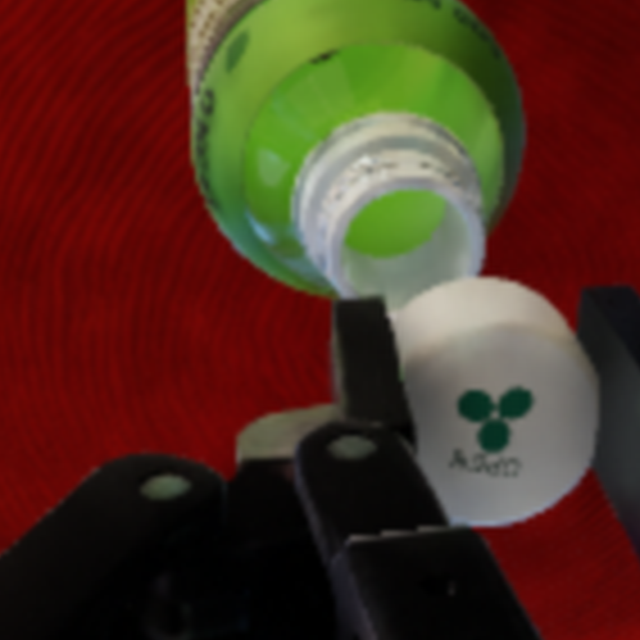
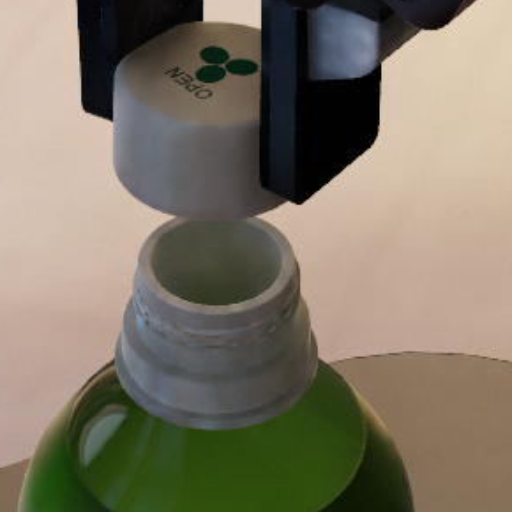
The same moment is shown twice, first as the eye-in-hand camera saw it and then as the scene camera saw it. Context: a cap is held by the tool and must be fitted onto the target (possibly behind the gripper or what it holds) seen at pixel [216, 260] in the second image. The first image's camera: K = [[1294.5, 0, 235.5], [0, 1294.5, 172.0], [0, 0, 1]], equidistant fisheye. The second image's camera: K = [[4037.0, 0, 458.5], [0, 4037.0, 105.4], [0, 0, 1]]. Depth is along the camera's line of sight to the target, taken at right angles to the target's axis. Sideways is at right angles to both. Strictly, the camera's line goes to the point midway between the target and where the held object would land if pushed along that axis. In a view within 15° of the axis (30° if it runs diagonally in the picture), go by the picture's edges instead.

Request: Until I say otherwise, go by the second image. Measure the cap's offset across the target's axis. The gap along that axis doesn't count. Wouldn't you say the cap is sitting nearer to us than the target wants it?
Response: Yes
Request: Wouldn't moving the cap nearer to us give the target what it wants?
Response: No
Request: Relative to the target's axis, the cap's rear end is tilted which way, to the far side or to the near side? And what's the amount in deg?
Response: 5° to the far side
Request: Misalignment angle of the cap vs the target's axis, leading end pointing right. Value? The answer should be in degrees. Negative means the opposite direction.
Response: -1
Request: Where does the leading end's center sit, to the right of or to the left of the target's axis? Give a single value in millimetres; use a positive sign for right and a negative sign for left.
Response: -0.7
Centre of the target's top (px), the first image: (407, 251)
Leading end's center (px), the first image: (472, 376)
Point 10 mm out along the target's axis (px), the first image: (418, 277)
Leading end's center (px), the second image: (211, 167)
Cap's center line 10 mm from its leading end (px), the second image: (213, 112)
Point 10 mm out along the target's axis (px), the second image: (216, 212)
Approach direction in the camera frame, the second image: [-0.04, 0.77, 0.64]
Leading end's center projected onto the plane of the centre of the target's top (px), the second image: (211, 299)
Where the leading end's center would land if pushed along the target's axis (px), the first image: (437, 294)
